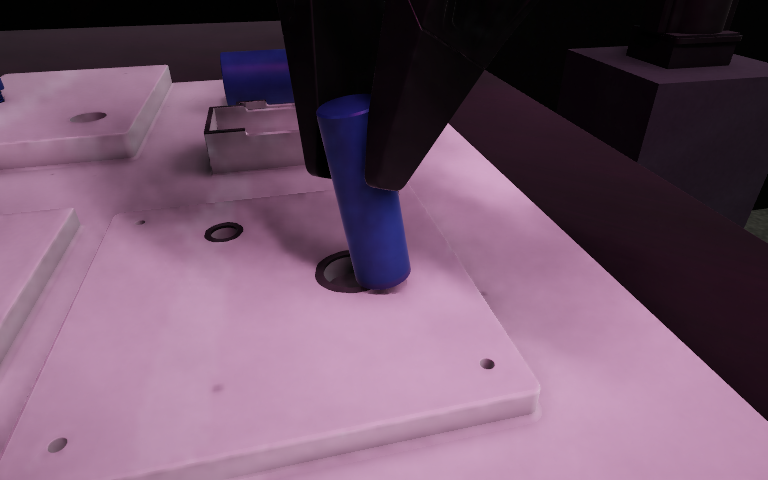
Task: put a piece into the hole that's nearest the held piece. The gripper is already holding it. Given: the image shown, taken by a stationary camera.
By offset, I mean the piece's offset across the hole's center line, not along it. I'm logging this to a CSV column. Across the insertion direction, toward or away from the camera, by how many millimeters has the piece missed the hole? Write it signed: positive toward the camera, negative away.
4.6

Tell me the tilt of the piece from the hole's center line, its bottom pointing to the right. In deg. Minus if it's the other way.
9

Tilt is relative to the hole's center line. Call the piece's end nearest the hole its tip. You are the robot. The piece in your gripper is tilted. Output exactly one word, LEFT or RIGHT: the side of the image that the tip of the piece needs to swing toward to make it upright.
LEFT

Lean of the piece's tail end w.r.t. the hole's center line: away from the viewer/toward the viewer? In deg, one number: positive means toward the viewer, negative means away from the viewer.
0

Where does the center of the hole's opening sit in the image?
(352, 270)

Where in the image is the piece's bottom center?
(383, 273)

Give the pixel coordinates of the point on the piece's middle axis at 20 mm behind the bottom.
(370, 213)

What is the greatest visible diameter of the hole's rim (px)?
58

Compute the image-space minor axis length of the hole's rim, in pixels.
33

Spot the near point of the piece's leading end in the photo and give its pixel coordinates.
(384, 290)

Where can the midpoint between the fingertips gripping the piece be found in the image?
(359, 184)

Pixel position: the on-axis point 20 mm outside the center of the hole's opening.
(349, 210)

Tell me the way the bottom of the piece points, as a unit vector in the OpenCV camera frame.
[0.16, 0.83, 0.53]

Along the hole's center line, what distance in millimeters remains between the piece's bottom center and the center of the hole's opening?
1.6 mm

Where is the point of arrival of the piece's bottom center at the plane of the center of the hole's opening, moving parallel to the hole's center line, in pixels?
(383, 278)

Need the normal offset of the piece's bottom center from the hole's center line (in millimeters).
10.1
